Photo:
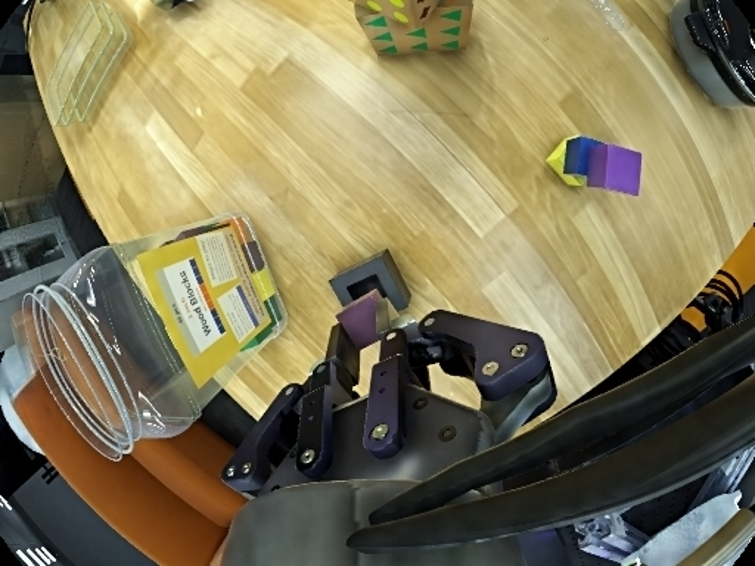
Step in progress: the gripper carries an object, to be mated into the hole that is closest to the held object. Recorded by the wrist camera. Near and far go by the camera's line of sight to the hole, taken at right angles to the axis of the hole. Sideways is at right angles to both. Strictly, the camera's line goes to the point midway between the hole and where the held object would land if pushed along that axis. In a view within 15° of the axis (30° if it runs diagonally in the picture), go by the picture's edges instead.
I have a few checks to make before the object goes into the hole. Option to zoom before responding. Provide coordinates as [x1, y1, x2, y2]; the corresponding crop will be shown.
[290, 250, 440, 400]
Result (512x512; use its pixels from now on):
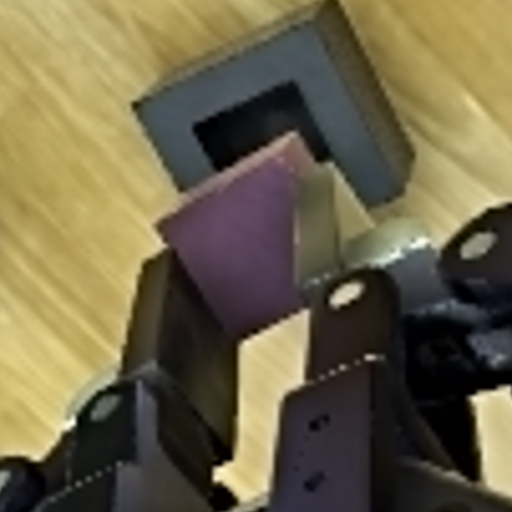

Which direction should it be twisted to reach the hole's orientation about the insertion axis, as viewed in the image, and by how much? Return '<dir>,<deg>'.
clockwise,4

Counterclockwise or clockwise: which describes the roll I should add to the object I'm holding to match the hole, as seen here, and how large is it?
Clockwise, 4°.

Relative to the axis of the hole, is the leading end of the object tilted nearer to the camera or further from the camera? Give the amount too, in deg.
12 degrees further

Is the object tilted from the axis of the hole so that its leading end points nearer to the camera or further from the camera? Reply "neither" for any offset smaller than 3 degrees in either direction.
further

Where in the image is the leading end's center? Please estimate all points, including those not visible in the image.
(272, 218)

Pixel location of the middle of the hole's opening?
(268, 154)

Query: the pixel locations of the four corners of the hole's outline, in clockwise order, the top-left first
(190, 126), (293, 78), (348, 183), (245, 225)

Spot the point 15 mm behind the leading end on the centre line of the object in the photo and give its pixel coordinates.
(262, 238)

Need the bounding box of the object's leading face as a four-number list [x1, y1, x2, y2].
[182, 128, 363, 304]

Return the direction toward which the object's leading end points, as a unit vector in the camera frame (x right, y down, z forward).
[0.10, -0.14, 0.99]

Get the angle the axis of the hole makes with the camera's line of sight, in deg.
24

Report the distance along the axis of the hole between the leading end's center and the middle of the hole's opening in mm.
Can't tell exactly from this far: roughly 25 to 49 mm. A closer look would settle it.

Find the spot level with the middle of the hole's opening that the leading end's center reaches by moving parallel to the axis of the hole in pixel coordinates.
(305, 158)
